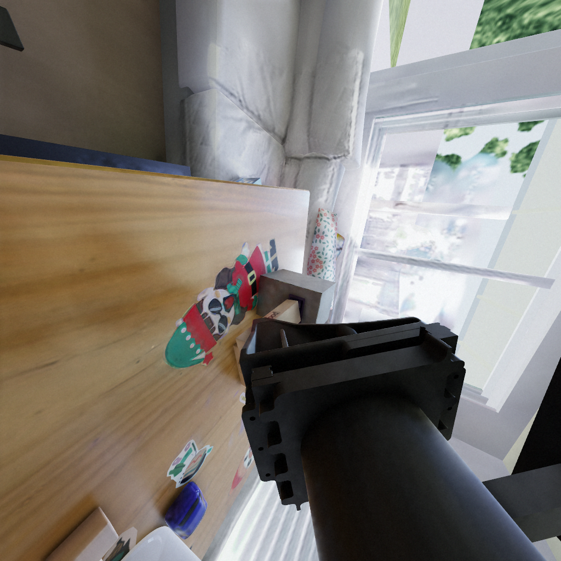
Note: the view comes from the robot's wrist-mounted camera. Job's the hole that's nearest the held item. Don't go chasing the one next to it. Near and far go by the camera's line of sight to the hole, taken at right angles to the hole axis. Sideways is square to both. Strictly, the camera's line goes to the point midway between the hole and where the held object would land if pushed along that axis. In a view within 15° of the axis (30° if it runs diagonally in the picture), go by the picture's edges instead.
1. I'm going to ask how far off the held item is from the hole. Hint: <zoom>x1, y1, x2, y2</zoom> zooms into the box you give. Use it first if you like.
<zoom>240, 260, 340, 360</zoom>
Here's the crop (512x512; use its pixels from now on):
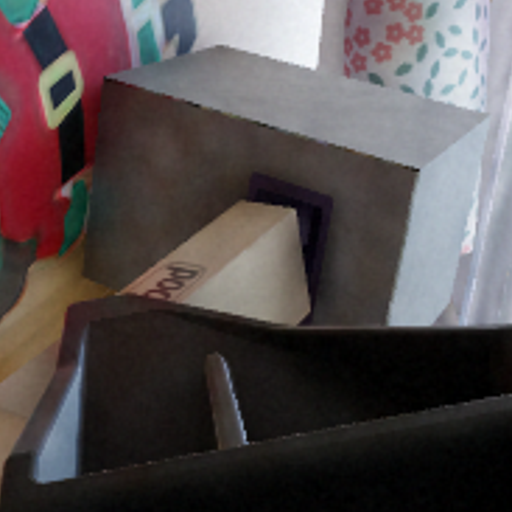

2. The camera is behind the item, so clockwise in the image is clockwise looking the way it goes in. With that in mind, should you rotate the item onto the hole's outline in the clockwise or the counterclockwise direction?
Rotate it in the clockwise direction.

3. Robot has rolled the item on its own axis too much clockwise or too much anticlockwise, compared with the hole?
anticlockwise

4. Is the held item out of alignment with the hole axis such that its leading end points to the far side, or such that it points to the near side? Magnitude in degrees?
Near side, 12.2°

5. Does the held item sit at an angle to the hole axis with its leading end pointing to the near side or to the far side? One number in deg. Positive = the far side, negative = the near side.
-12.2

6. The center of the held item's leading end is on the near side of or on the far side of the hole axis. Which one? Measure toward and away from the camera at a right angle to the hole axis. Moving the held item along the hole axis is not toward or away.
Near side

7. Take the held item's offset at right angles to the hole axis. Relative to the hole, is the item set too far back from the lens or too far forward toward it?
Too far forward toward the lens, 2.0 mm.
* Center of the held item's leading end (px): (276, 255)
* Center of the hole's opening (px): (280, 252)
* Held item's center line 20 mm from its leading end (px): (222, 301)
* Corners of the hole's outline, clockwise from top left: (257, 186), (323, 208), (303, 318), (240, 293)
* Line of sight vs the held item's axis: 44.6°
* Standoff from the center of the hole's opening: 5.3 mm
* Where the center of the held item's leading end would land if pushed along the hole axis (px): (286, 247)
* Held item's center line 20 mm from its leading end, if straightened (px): (231, 287)
